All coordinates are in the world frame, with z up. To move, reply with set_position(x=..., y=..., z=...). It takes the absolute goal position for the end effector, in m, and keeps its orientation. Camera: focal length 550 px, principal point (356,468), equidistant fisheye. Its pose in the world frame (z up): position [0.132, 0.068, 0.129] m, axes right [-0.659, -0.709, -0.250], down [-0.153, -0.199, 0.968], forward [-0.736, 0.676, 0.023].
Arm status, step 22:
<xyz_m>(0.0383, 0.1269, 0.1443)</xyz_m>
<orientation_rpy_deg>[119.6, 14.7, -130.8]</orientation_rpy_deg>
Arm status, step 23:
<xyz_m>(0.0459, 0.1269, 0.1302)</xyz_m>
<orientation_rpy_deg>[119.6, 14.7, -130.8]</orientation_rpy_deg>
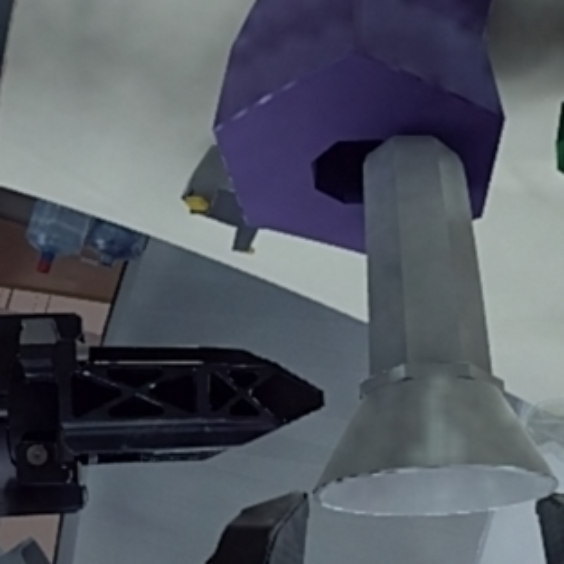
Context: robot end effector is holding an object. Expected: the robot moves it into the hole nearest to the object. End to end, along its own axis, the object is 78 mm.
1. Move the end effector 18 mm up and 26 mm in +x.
set_position(x=0.0719, y=0.1269, z=0.1482)

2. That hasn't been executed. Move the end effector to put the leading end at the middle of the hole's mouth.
set_position(x=0.0508, y=0.1377, z=0.1335)
